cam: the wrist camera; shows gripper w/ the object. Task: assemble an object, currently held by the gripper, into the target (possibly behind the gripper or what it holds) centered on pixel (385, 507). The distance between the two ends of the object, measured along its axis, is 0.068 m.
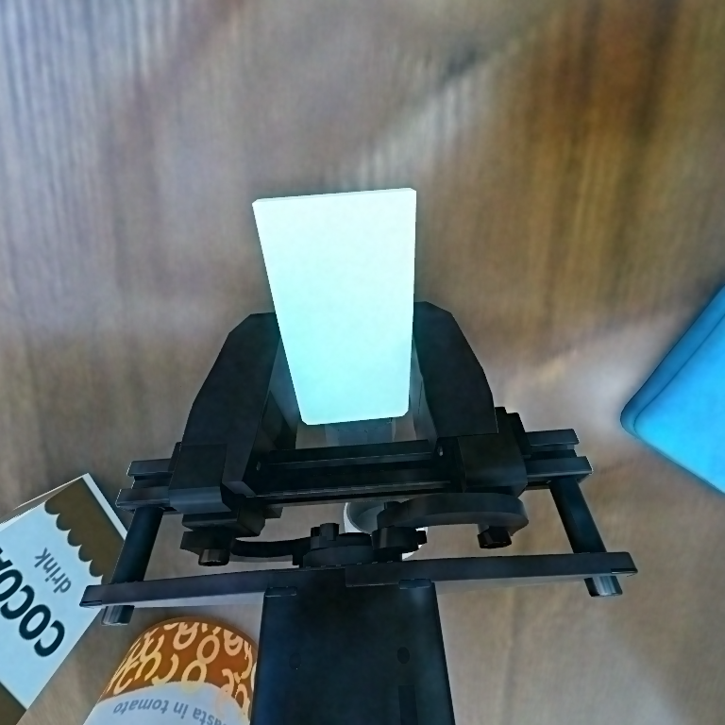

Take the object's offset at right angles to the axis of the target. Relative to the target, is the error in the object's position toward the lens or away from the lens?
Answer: Away from the lens
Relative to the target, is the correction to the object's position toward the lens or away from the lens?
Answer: Toward the lens
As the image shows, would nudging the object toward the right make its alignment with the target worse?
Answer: No
